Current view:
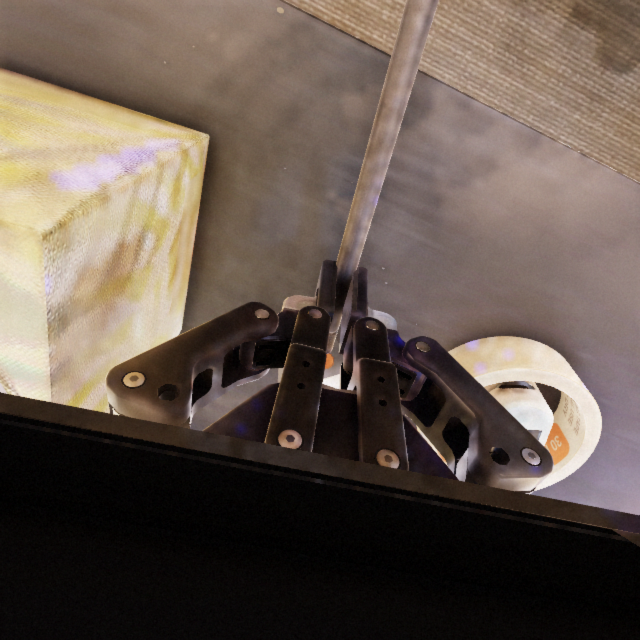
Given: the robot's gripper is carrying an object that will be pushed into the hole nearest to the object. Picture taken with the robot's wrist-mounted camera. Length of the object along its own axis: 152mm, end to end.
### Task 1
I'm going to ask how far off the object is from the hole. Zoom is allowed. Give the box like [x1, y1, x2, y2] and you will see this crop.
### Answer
[280, 290, 380, 390]
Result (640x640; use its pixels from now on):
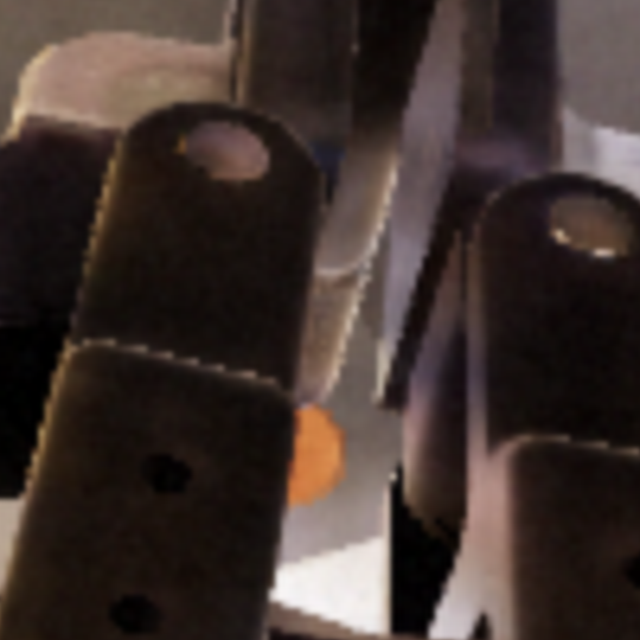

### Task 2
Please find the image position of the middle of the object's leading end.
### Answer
(274, 375)

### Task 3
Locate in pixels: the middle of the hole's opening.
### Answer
(255, 442)

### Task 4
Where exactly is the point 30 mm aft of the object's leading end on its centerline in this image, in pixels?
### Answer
(359, 79)

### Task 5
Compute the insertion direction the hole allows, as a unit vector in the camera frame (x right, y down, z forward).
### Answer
[-0.10, 0.73, 0.68]

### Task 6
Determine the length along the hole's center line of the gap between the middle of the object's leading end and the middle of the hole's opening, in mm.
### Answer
2.7 mm

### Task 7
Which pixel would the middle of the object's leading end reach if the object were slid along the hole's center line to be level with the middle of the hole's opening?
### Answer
(270, 398)

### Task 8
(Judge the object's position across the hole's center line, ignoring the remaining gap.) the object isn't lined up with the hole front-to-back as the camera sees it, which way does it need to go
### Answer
forward, toward the camera

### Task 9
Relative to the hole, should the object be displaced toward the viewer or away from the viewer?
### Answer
Toward the viewer

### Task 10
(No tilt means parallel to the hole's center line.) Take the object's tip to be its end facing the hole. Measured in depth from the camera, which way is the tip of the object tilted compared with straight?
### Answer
Toward the camera

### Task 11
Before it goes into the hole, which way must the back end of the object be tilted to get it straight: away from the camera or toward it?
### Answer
The back end must be tilted 3° toward the camera.

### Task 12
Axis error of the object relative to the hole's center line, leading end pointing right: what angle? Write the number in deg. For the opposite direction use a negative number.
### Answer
-5

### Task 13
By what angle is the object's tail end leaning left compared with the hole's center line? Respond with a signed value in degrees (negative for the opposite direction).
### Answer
-5
